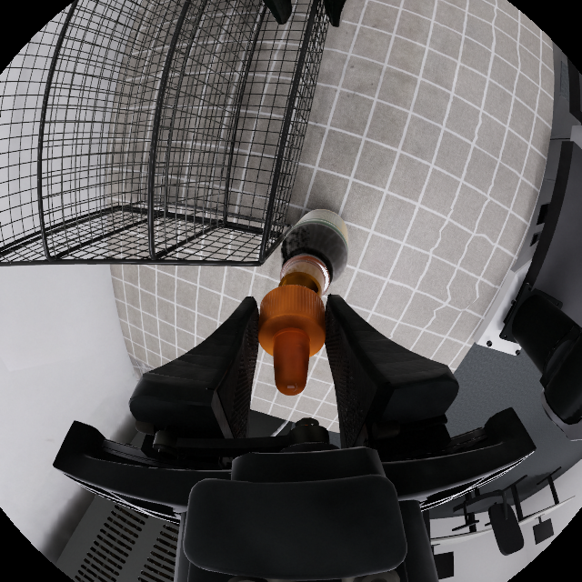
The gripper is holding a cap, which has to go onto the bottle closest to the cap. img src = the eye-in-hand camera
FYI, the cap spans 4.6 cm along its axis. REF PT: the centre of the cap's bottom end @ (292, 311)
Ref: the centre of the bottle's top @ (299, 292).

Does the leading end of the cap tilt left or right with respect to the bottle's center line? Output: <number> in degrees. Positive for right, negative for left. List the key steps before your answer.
Leading end at (292, 311)
30 mm back along its center line: (290, 358)
If it were straight, that would be at (277, 349)
The difference has a component of 16.0 px right
At about 2.53 px/mm, that's 16.0 / 2.53 = 6.3 mm
Its rear end leans asin(6.3 / 30) = 12° that way, so its leading end points left
Answer: -12
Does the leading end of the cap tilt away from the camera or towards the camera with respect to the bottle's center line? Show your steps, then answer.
Leading end at (292, 311)
30 mm back along its center line: (290, 358)
If it were straight, that would be at (277, 349)
The difference has a component of 5.1 px away from the camera
At about 1.85 px/mm, that's 5.1 / 1.85 = 2.8 mm
Its rear end leans asin(2.8 / 30) = 5° that way, so its leading end points towards the camera
Answer: Towards
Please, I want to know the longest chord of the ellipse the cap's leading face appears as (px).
65 px
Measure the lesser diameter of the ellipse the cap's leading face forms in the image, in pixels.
50 px
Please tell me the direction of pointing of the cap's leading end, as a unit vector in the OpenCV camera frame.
[0.02, -0.58, 0.82]
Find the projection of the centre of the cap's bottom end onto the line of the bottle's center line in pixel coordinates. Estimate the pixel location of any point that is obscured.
(292, 310)
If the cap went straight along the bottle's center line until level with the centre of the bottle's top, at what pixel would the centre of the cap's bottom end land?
(299, 292)
